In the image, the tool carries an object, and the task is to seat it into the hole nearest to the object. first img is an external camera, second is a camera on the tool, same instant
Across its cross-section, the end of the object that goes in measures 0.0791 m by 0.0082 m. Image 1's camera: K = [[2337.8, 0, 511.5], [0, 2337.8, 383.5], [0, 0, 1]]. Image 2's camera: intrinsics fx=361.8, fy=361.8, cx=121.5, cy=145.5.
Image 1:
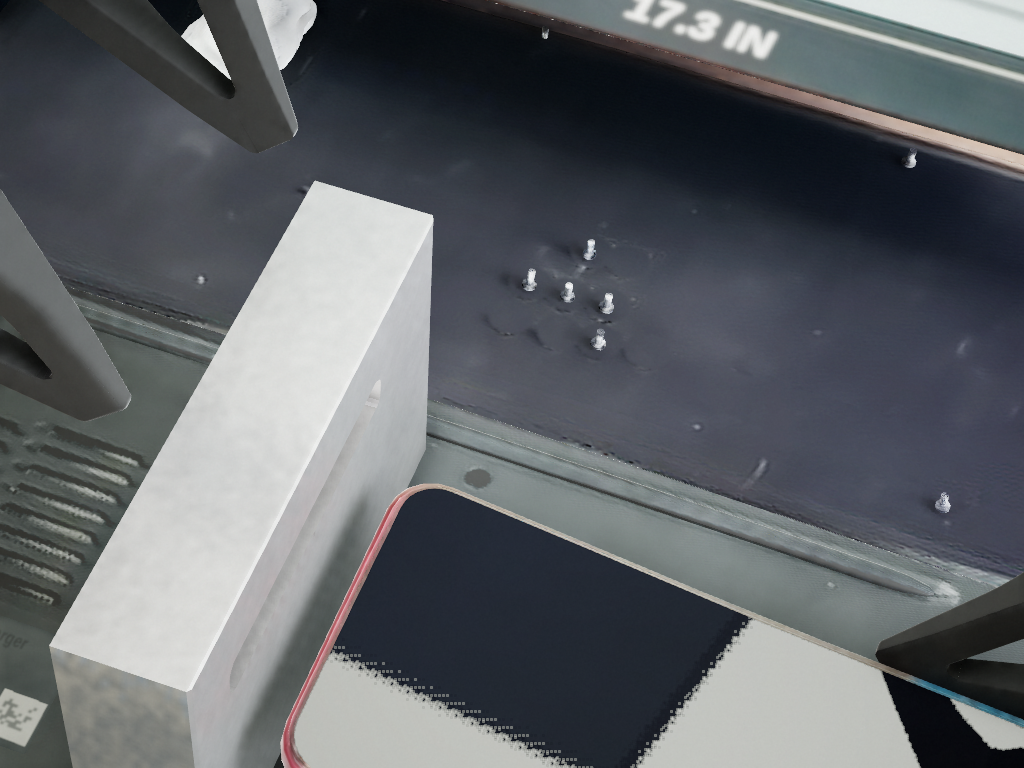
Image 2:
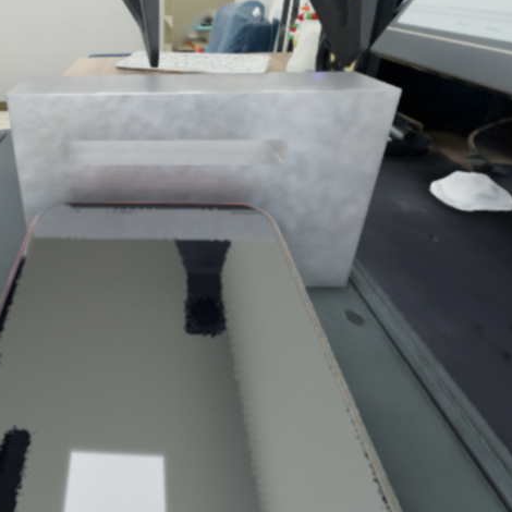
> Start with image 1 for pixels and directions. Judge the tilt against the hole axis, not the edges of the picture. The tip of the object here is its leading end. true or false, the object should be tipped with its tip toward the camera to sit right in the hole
false

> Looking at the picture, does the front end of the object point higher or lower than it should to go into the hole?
higher

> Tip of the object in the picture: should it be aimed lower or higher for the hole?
lower

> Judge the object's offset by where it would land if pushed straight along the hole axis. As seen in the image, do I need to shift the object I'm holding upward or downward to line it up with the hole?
upward

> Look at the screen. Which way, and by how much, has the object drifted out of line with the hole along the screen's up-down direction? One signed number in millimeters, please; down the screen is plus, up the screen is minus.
+15.0 mm

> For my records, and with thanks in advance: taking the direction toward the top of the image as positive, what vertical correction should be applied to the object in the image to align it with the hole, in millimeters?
+15.0 mm

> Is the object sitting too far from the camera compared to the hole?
Yes

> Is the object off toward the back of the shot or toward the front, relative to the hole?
Toward the back

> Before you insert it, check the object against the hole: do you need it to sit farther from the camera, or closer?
Closer
